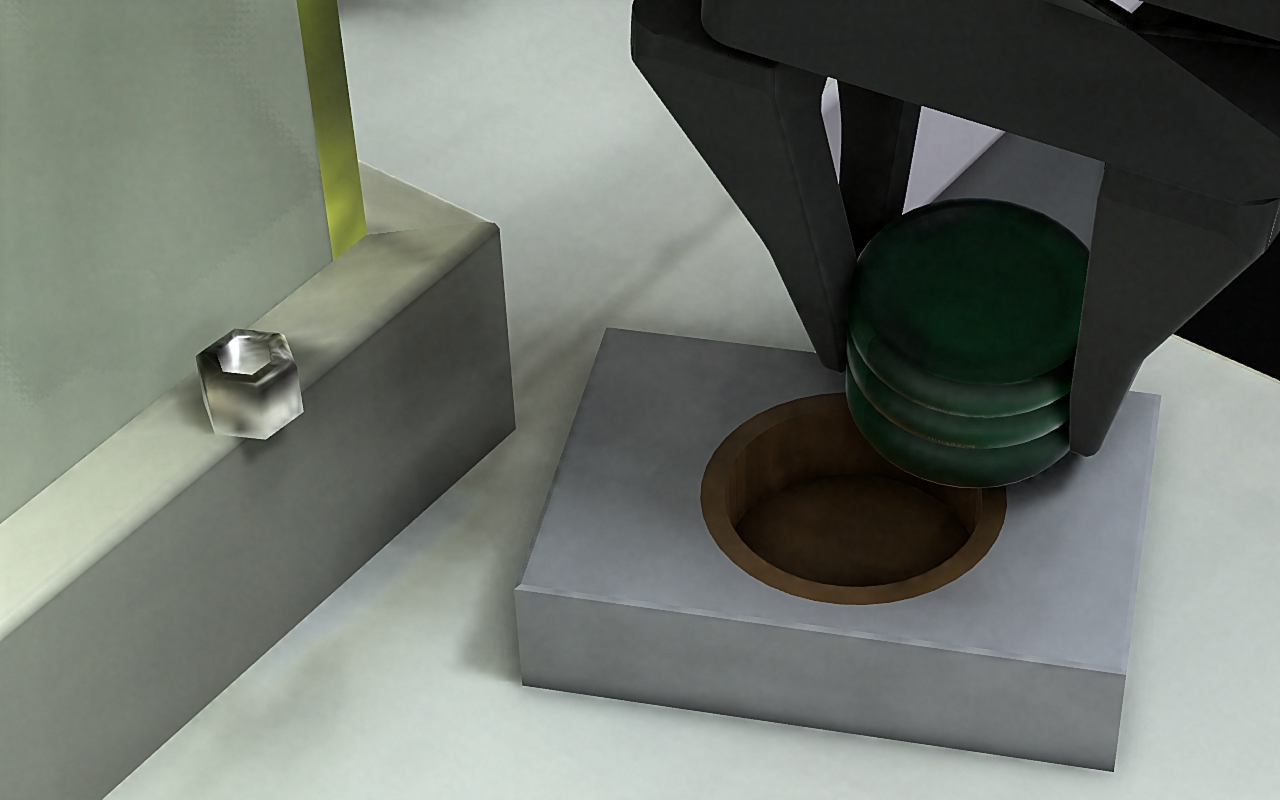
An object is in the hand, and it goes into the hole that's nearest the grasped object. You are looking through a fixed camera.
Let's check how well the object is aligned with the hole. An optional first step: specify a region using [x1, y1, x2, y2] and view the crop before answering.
[570, 60, 1280, 770]
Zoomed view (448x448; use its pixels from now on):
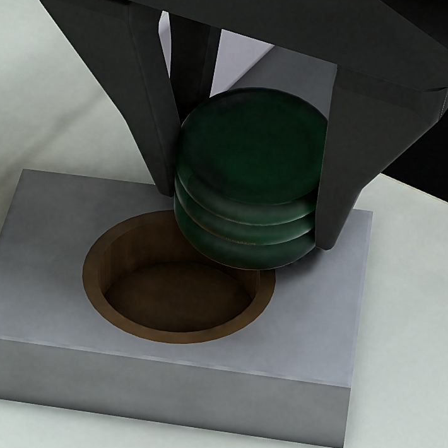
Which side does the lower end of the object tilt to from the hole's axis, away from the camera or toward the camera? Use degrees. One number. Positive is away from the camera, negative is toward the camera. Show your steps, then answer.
If it were straight, the object would be seen about 48° from end-on
It's seen about 38° from end-on
Its top leans 48 - 38 = 10° toward the camera, so its lower end points away from the camera
Answer: 10
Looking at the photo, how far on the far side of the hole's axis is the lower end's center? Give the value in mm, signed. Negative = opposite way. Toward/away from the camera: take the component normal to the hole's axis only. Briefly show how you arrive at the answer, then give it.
Lower end at (250, 209), hole at (178, 274)
Gap along the axis ≈ 7.0 mm
Pushed straight in, it lands at (249, 232)
Its miss has a component of 44.6 px away from the camera
Scale that way ≈ 3.07 px/mm
Offset = 44.6 / 3.07 = 14.5 mm
Answer: 14.5
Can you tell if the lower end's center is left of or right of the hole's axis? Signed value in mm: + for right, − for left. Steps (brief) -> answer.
Lower end at (250, 209), hole at (178, 274)
Gap along the axis ≈ 7.0 mm
Pushed straight in, it lands at (249, 232)
Its miss has a component of 68.7 px right
Scale that way ≈ 4.5 px/mm
Offset = 68.7 / 4.5 = 15.3 mm
Answer: 15.3
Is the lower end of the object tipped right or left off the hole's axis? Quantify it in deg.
Left, 2°
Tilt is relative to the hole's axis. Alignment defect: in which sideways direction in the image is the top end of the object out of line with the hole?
Right
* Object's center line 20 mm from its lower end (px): (257, 152)
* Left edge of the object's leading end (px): (173, 204)
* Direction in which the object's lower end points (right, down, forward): [0.02, 0.62, 0.79]
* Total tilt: 10°
